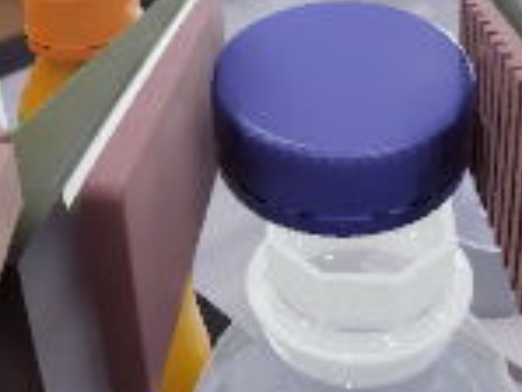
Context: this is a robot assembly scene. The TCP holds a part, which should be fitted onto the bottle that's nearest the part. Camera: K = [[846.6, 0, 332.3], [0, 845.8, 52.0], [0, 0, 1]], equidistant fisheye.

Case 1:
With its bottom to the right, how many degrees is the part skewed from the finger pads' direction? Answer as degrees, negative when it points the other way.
0.1
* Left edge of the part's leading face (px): (216, 141)
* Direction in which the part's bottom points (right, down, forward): [0.01, 0.81, 0.58]
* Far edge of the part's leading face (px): (344, 68)
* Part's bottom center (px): (342, 143)

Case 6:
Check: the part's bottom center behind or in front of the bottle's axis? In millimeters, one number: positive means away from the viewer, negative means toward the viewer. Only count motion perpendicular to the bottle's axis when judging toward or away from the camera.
0
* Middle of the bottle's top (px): (361, 218)

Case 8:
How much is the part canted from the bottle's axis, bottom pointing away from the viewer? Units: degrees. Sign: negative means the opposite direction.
7.4
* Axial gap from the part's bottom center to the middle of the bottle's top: 12 mm
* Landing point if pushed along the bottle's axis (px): (342, 217)

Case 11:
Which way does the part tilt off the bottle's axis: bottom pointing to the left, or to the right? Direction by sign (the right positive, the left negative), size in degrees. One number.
0.1
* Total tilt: 7.4 deg
